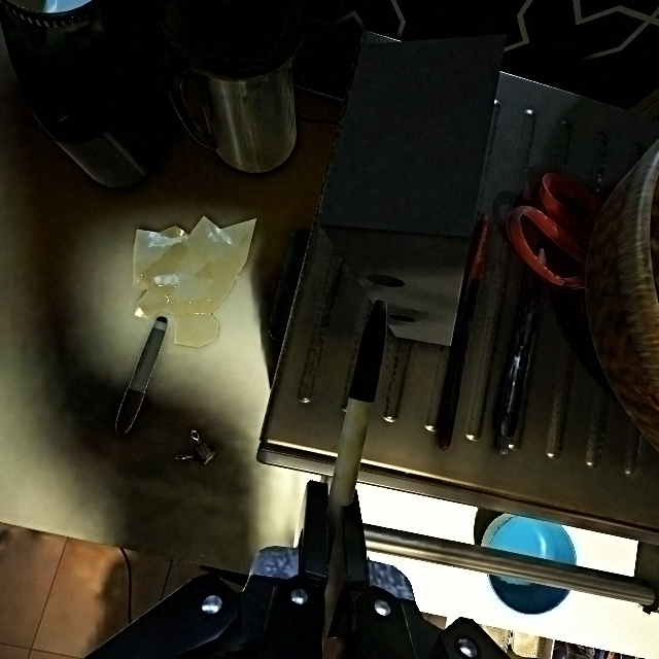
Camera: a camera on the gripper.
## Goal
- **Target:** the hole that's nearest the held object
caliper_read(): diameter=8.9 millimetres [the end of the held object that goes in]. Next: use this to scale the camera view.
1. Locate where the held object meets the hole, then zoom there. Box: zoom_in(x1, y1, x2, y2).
zoom_in(280, 240, 440, 400)
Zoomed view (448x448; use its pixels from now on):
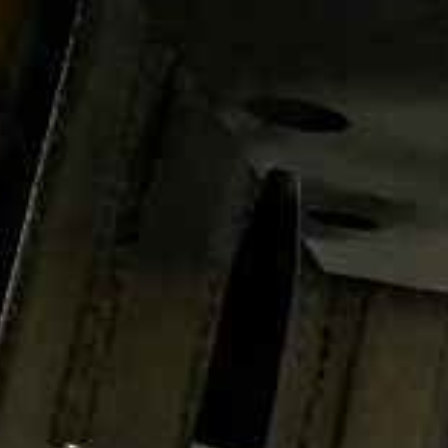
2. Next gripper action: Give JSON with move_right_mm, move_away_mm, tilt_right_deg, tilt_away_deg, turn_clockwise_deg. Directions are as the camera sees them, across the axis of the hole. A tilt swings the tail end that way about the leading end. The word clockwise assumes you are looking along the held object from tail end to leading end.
{"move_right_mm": -0.1, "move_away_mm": -1.7, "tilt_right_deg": 0, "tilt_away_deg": -2, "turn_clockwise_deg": 0}
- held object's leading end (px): (284, 172)
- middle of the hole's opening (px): (295, 115)
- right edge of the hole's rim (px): (349, 125)
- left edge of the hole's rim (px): (241, 105)
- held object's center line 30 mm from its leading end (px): (234, 416)
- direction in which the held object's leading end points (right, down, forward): [0.21, -0.97, 0.10]
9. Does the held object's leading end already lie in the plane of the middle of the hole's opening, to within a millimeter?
no
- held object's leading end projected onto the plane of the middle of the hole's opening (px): (295, 119)
